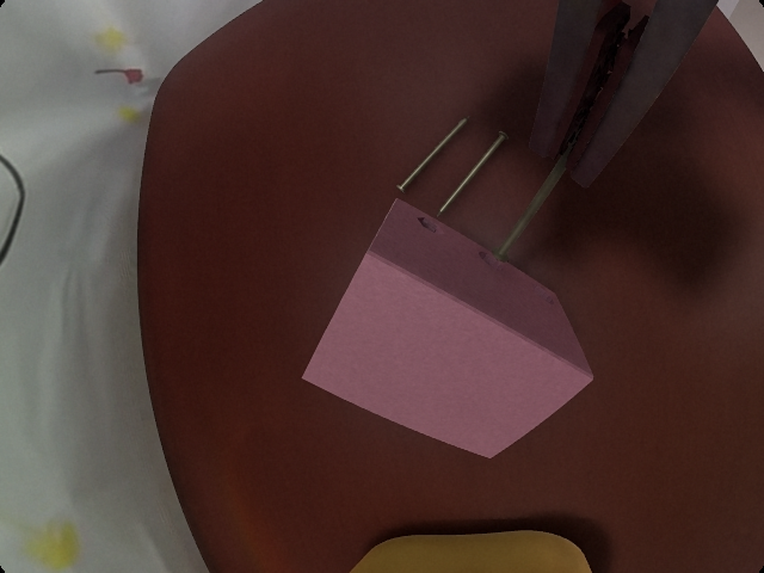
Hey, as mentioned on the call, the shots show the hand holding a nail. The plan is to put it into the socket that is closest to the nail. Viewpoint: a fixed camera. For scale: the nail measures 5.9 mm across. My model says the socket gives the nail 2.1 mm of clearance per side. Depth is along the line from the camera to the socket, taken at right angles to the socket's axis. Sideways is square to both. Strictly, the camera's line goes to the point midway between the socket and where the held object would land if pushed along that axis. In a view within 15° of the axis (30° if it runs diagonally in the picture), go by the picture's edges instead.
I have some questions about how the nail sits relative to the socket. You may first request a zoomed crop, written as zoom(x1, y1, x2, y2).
zoom(410, 160, 540, 290)
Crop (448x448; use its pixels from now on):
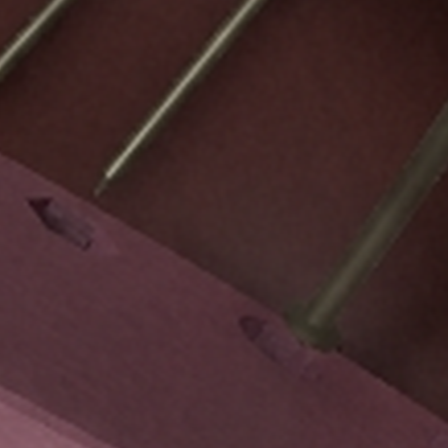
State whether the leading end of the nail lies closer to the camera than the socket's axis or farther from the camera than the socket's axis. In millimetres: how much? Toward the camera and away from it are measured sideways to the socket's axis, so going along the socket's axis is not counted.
2 mm closer
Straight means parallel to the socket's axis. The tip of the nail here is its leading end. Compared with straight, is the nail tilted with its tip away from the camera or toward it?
It's tilted with its tip away from the camera.
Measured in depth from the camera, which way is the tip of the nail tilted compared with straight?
Away from the camera
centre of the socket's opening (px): (282, 349)
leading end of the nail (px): (309, 329)
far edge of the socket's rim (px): (291, 337)
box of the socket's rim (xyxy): [238, 314, 324, 384]
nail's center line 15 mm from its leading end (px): (400, 202)
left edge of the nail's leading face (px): (283, 309)
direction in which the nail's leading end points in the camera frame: [-0.34, 0.67, 0.66]
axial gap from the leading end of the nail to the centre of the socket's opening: 4 mm
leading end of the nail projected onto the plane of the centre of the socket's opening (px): (287, 359)
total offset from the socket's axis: 2 mm
